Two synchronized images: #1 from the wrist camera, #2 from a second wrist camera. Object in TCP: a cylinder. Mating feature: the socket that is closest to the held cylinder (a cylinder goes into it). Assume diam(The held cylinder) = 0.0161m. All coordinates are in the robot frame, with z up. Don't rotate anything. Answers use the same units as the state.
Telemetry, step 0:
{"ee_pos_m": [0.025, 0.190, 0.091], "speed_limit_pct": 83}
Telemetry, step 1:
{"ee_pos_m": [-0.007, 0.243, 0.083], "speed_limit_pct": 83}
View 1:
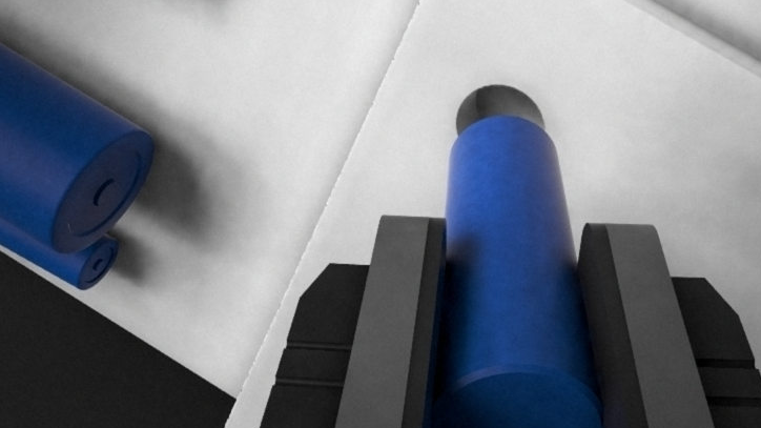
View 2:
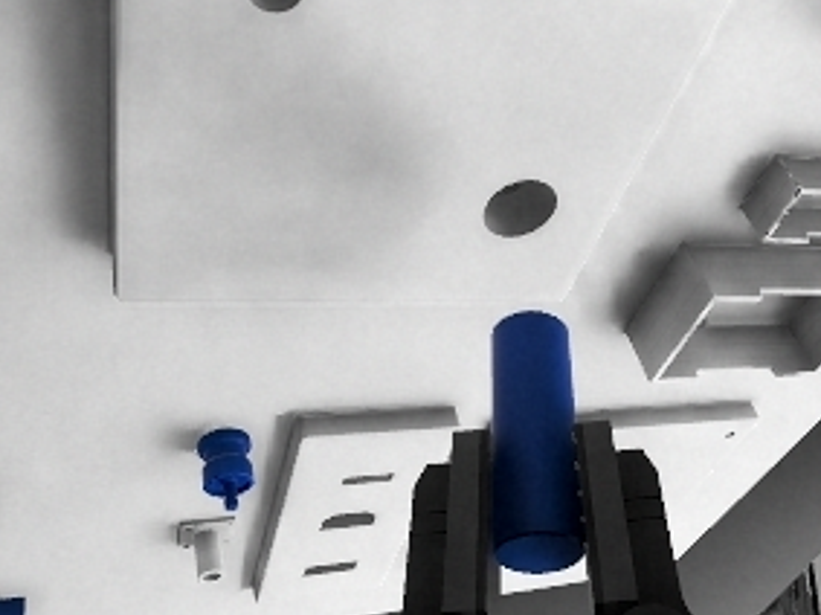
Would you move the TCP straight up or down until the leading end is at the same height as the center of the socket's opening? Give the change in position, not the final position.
[0.000, 0.000, -0.028]
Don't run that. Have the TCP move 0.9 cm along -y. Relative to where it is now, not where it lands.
[0.000, -0.009, 0.000]
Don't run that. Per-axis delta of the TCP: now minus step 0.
[-0.032, 0.053, -0.008]
